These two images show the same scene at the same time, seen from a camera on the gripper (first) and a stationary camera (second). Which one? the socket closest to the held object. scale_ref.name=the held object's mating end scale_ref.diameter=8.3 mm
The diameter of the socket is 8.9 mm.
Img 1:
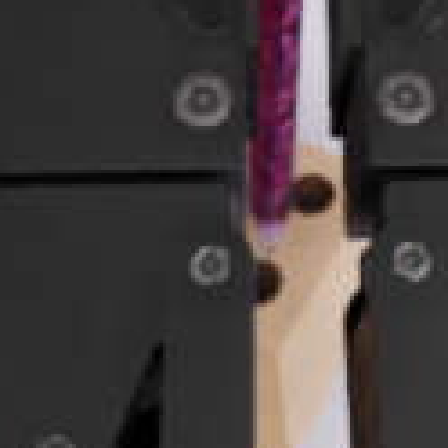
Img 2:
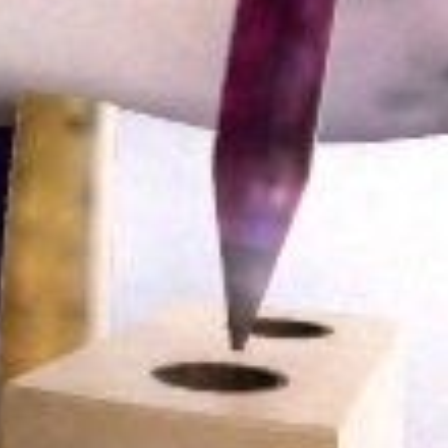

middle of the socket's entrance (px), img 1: [255, 282]
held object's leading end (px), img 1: [269, 254]
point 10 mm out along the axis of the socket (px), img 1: [251, 248]
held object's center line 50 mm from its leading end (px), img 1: [274, 73]
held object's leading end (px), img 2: [237, 350]
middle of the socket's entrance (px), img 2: [220, 377]
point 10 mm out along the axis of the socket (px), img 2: [223, 248]
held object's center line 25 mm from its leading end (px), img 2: [279, 44]
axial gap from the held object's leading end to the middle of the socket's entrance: 1.0 mm
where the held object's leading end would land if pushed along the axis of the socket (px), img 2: [236, 362]
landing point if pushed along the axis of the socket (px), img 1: [269, 258]

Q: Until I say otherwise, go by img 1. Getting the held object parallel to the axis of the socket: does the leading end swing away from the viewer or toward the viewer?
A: toward

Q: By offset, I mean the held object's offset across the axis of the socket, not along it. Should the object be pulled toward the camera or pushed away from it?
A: pulled

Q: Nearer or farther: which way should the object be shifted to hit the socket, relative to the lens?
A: Nearer
